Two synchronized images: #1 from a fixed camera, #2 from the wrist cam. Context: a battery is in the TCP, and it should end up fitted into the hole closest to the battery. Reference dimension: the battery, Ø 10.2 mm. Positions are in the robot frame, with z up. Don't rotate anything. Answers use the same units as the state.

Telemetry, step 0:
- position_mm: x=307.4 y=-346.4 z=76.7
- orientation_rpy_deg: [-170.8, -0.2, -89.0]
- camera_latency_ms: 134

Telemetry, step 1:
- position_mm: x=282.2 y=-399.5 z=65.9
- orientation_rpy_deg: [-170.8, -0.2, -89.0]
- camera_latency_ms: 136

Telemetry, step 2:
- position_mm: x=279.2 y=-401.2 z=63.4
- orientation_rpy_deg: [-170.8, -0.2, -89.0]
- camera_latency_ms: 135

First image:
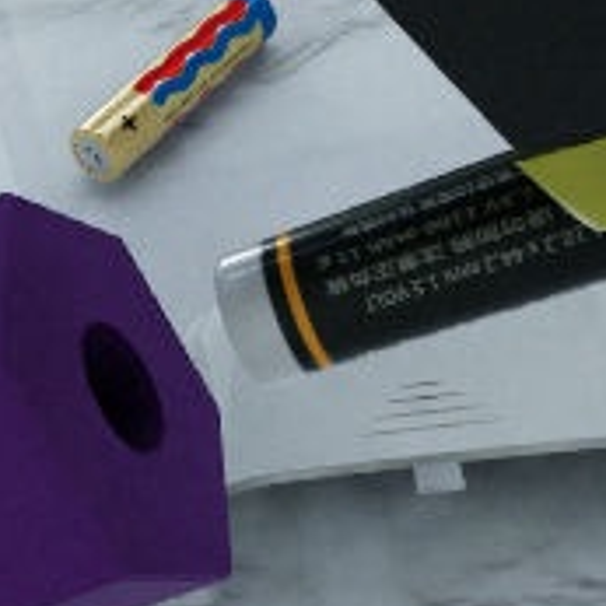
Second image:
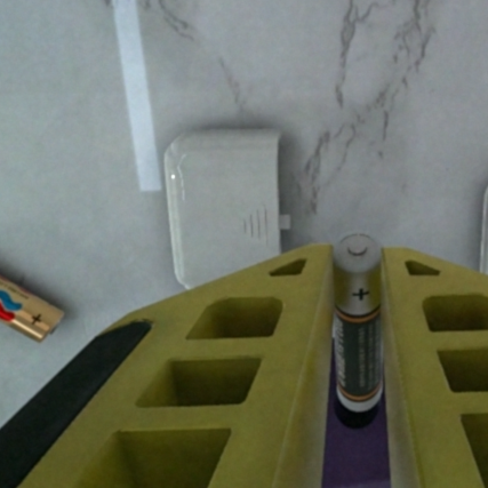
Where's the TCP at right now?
x=279.2 y=-401.2 z=63.4
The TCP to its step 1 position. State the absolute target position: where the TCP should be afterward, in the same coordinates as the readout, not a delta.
x=282.2 y=-399.5 z=65.9
